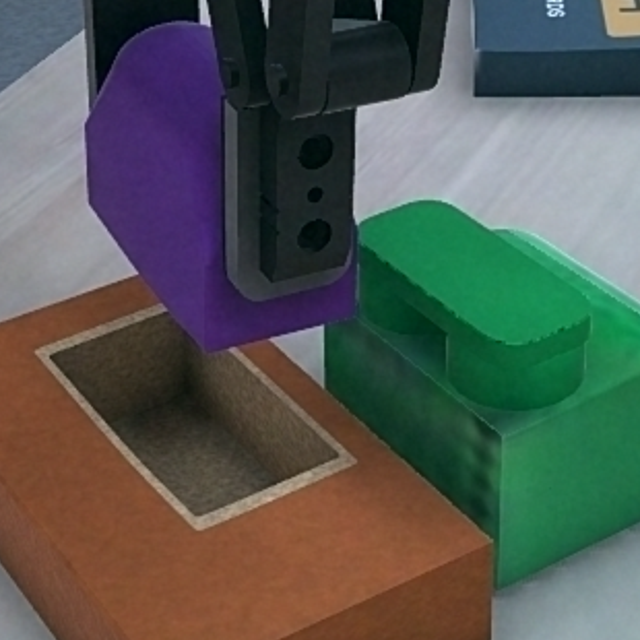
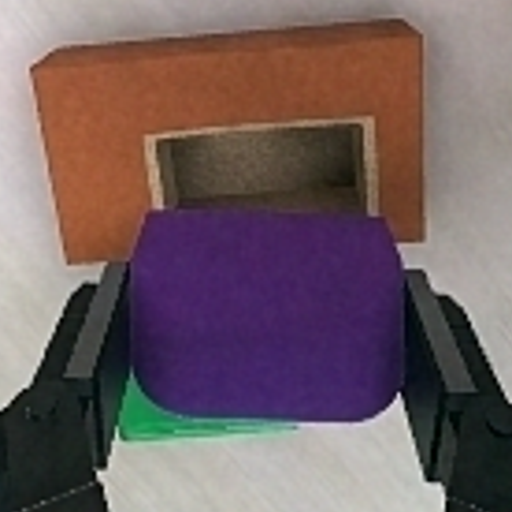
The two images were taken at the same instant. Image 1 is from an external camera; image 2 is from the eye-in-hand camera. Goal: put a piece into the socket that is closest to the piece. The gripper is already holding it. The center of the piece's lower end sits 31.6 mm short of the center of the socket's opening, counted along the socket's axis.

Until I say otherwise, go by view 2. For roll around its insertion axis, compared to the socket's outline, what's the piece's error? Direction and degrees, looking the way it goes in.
Clockwise 6°

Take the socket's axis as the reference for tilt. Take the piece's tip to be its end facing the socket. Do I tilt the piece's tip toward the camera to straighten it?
No.

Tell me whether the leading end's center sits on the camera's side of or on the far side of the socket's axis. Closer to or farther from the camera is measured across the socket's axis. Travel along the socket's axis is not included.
Far side

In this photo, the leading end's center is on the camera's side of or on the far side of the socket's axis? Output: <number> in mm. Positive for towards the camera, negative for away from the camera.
-8.1
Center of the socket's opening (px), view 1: (186, 403)
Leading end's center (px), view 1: (213, 261)
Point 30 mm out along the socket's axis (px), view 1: (176, 279)
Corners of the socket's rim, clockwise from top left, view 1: (44, 355), (181, 305), (342, 457), (192, 519)
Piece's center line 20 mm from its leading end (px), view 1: (213, 170)
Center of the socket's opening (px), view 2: (262, 179)
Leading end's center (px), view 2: (264, 259)
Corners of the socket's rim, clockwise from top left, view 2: (154, 137), (364, 121), (367, 219), (166, 233)
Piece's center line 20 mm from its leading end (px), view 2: (265, 314)
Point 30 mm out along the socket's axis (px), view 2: (264, 229)
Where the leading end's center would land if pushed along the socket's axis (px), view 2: (262, 202)
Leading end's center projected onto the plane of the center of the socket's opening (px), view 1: (222, 392)
